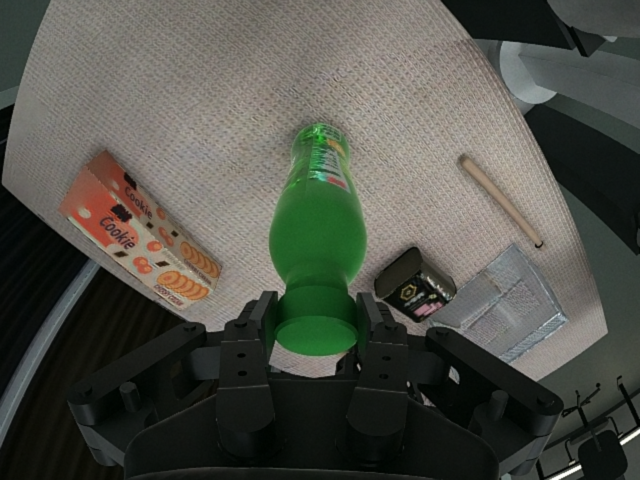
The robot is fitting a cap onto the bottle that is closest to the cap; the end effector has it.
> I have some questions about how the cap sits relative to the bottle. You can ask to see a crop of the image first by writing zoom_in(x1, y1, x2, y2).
zoom_in(230, 230, 360, 360)
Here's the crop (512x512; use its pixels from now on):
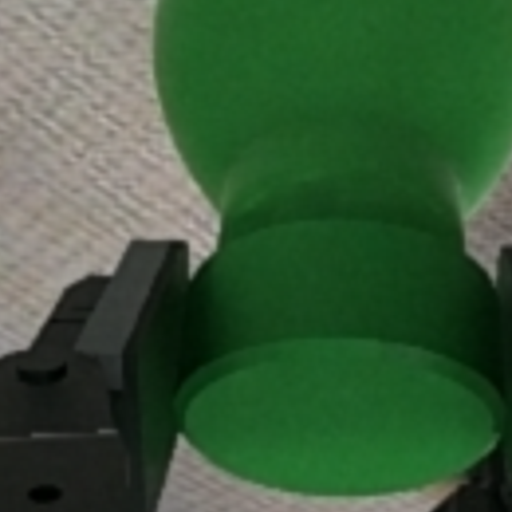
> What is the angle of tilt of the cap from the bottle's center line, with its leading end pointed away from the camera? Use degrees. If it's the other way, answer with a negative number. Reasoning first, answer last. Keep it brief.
If it were straight, the cap would be seen about 47° from end-on
It's seen about 57° from end-on
Its tail end leans 57 - 47 = 10° away from the camera, so its leading end points toward the camera
Answer: -10
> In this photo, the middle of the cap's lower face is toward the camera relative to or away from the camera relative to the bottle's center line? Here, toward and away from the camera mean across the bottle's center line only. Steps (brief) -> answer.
Leading end at x=342, y=312, bottle at x=340, y=272
Gap along the axis ≈ 10.3 mm
Pushed straight on, it lands at x=343, y=256
Its miss has a component of 16.9 px toward the camera
Scale that way ≈ 5.22 px/mm
Offset = 16.9 / 5.22 = 3.2 mm
Answer: toward
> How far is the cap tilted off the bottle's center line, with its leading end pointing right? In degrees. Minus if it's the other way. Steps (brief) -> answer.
Leading end at x=342, y=312
10 mm back along its center line: x=340, y=380
If it were straight, that would be at x=340, y=372
The difference has a component of 0.0 px left
At about 8.2 px/mm, that's 0.0 / 8.2 = 0.0 mm
Its tail end leans asin(0.0 / 10) = 0° that way
Answer: 0
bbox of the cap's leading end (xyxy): [185, 218, 498, 389]
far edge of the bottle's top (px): x=338, y=352
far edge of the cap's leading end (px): x=340, y=389
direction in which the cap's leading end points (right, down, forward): [0.02, -0.71, 0.71]
